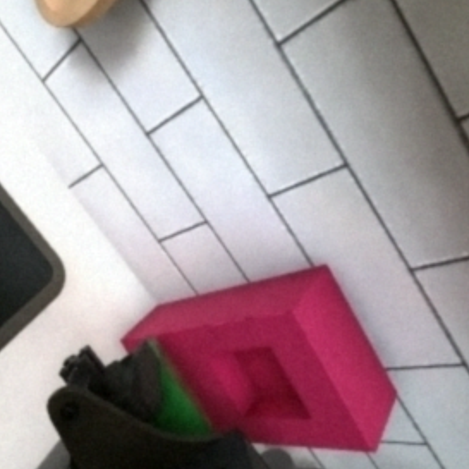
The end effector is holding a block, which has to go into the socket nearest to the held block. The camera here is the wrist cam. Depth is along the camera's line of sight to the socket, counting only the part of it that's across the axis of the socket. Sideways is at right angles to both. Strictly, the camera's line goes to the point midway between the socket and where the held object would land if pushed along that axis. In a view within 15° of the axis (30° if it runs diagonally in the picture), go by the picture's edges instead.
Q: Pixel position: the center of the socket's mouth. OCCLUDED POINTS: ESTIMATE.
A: [255, 384]
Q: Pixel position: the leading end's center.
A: [182, 383]
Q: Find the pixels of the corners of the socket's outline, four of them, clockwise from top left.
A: [203, 353], [269, 345], [312, 419], [242, 417]
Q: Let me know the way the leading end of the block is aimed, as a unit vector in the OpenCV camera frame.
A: [0.80, -0.59, 0.10]
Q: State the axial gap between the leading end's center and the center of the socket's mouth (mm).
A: 22.8 mm
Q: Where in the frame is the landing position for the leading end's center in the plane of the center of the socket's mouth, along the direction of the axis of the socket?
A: [211, 349]
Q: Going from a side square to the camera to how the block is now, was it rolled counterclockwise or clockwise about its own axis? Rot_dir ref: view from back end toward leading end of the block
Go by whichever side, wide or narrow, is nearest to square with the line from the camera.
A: clockwise
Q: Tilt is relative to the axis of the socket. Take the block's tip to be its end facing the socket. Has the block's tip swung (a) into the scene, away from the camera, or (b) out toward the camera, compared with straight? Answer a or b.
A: b
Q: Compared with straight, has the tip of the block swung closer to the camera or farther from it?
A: closer
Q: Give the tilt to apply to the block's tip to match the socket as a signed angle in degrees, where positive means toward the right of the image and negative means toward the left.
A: -14°
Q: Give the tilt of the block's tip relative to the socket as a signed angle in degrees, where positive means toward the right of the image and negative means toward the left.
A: +14°
